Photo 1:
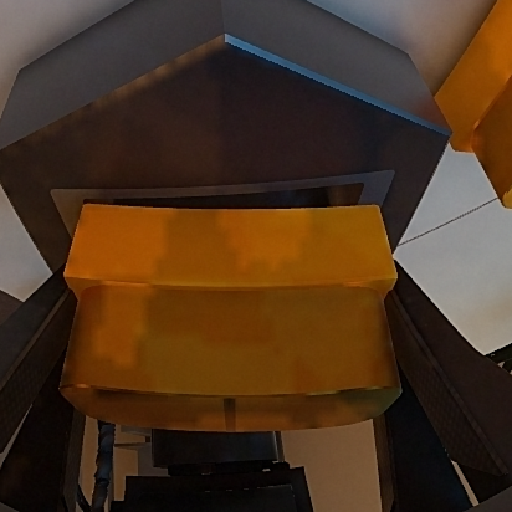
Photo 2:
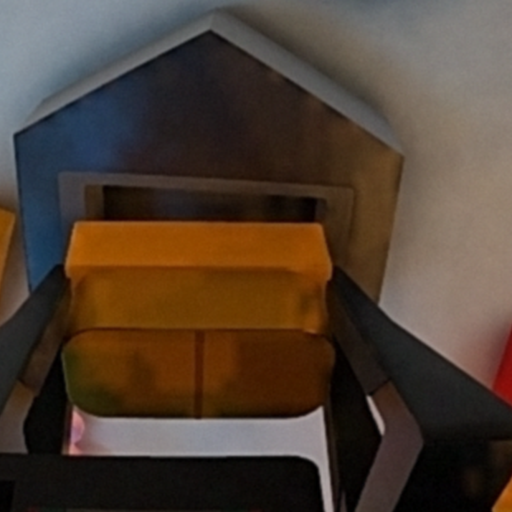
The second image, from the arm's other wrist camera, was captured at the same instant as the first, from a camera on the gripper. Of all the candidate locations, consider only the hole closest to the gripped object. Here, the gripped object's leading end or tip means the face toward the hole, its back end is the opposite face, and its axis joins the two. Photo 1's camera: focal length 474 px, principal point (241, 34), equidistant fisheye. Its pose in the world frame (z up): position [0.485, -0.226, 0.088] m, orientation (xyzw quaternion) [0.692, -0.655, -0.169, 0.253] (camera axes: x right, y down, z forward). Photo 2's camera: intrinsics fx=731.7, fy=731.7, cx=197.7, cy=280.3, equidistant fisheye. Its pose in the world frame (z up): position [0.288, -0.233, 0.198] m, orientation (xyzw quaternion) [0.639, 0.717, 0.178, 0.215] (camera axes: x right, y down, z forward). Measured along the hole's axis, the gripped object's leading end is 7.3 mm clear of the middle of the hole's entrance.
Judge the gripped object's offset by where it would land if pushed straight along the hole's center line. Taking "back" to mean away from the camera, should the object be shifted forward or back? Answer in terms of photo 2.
forward
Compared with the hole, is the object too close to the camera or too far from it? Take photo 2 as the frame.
Too far
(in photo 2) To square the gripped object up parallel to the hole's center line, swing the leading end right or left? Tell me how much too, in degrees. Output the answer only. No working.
6 degrees right
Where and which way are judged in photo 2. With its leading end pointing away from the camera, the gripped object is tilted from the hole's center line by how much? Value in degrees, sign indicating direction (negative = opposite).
-5
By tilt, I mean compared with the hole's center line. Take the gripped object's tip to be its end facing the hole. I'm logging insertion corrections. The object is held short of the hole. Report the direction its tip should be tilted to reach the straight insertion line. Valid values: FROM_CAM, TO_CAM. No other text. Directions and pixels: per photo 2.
FROM_CAM
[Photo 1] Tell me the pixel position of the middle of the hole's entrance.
(225, 232)
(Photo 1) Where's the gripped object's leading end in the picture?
(231, 250)
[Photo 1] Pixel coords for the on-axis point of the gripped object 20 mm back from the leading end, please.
(230, 328)
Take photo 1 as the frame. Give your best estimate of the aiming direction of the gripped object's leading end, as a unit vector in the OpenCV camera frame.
[-0.01, -0.50, 0.87]
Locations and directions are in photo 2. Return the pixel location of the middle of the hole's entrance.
(202, 244)
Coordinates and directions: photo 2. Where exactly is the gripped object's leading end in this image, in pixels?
(197, 270)
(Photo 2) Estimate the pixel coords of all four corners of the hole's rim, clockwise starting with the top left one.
(83, 183), (327, 198), (314, 301), (89, 286)
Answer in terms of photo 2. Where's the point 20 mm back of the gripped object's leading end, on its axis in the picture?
(198, 320)
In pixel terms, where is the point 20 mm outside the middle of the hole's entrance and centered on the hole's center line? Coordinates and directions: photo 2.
(196, 284)
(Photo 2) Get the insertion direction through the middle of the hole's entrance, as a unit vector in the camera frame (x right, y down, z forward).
[0.08, -0.53, 0.84]
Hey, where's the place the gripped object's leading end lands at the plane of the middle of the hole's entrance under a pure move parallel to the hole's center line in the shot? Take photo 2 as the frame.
(199, 256)
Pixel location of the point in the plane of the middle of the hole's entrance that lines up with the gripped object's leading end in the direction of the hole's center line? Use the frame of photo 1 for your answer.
(228, 223)
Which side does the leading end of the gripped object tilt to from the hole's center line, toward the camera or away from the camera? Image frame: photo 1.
away
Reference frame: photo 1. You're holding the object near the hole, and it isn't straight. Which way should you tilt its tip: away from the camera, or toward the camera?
toward
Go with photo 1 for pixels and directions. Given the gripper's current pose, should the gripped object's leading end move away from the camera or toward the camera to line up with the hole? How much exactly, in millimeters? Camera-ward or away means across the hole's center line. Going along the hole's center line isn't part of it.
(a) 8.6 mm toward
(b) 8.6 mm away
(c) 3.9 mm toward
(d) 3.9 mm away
d
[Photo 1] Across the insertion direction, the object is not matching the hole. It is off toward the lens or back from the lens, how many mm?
Toward the lens, 3.9 mm.
